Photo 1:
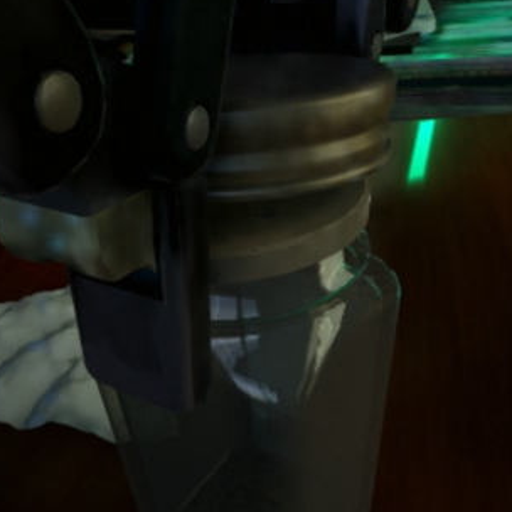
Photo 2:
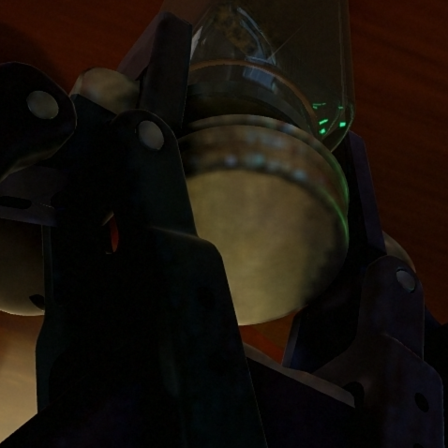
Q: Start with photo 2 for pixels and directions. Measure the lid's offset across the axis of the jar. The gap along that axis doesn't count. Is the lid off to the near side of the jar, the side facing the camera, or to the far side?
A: far
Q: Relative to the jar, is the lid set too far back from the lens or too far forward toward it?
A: Too far back from the lens, 1.3 mm.
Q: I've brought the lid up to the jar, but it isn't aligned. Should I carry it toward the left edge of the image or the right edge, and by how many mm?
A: The left edge, 3.8 mm
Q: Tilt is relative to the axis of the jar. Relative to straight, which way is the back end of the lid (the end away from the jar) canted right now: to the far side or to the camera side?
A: Far side
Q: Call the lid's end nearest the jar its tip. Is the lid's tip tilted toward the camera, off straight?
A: Yes.
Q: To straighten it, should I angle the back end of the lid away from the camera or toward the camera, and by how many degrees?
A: Toward the camera, 5 degrees
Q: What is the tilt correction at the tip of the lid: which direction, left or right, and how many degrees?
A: Right, 4°
